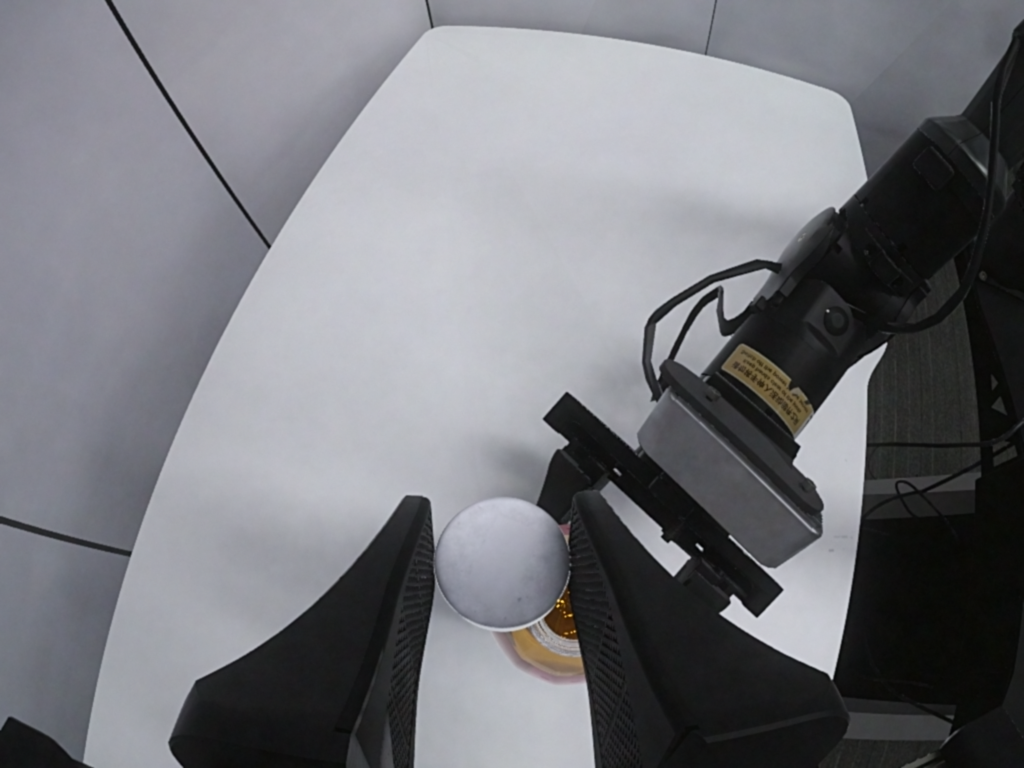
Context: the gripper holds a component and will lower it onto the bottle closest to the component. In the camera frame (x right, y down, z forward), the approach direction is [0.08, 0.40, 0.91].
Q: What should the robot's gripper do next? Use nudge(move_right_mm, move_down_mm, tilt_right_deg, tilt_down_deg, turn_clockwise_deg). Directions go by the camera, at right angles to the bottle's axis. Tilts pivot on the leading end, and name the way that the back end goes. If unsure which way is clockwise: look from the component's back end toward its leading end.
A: nudge(18.2, 10.3, -4, 7, 0)
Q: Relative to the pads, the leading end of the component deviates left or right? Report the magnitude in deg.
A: 1° right
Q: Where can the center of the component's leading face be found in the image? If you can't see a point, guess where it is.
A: [502, 569]
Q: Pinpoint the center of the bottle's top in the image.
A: [576, 609]
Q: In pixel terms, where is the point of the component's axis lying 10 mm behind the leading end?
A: [502, 562]
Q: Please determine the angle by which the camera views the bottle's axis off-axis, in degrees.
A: 3
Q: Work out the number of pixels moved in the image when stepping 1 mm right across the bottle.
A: 3.7
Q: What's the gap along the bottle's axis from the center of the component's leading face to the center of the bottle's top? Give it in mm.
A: Unclear from nearly end-on: roughly 11 to 26 mm. A side view would settle it.
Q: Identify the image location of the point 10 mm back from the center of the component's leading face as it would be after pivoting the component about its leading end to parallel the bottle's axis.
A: [498, 567]
